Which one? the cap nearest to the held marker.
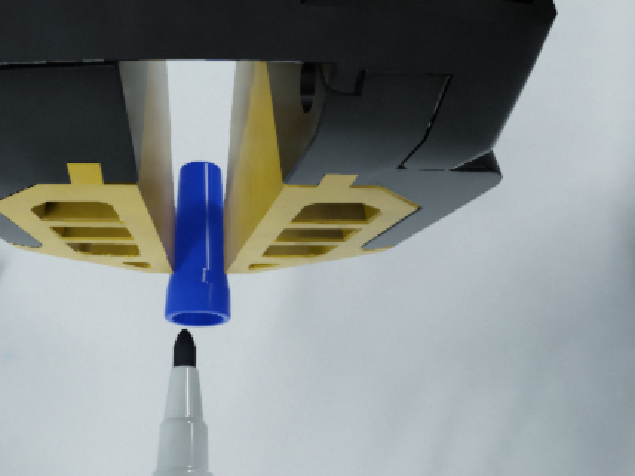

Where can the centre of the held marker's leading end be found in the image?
x=184, y=329
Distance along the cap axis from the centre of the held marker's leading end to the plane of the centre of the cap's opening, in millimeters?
2.8 mm
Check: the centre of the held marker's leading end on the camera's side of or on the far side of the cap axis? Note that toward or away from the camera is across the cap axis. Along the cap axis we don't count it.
Camera's side
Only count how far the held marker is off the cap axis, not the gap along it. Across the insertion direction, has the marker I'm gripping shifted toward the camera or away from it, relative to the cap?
It has shifted toward the camera.
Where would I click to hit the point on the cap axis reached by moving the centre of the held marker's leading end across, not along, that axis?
x=197, y=332
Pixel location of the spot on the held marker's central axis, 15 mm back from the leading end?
x=183, y=401
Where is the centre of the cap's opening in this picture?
x=197, y=319
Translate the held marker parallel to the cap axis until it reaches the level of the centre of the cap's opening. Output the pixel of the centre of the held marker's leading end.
x=185, y=316
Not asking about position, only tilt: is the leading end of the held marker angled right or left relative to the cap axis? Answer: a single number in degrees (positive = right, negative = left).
-1
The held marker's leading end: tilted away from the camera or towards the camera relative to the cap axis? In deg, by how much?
9 deg away
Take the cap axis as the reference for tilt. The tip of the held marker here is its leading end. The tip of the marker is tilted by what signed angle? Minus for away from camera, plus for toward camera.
-9°
